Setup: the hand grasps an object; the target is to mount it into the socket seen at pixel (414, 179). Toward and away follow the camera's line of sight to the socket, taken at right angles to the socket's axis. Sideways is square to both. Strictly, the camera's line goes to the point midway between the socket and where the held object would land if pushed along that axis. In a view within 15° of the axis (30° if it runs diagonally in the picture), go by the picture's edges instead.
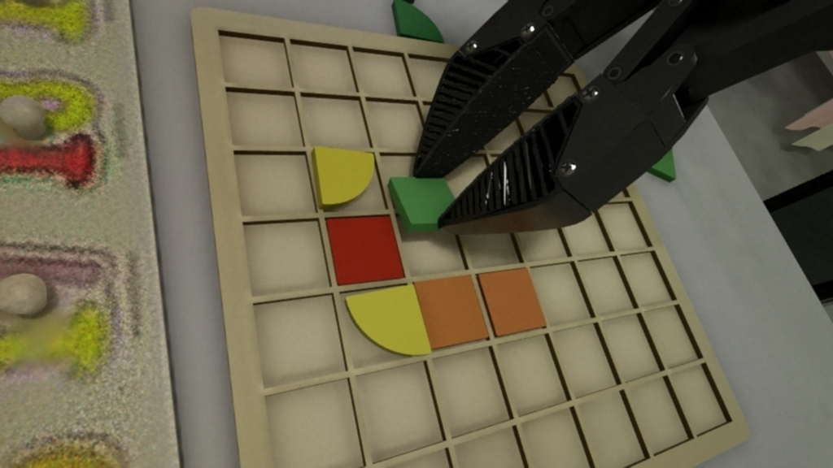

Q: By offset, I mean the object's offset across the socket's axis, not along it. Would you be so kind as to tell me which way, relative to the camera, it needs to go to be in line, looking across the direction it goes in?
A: Away from the camera
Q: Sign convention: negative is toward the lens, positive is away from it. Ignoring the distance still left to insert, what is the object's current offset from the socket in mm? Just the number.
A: -12
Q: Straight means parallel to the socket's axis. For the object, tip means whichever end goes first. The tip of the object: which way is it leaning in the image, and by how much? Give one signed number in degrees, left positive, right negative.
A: -11°
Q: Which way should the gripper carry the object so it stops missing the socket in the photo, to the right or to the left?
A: It should carry it to the left.
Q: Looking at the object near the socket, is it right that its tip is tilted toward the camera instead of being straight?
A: Yes
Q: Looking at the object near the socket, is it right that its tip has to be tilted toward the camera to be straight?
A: No
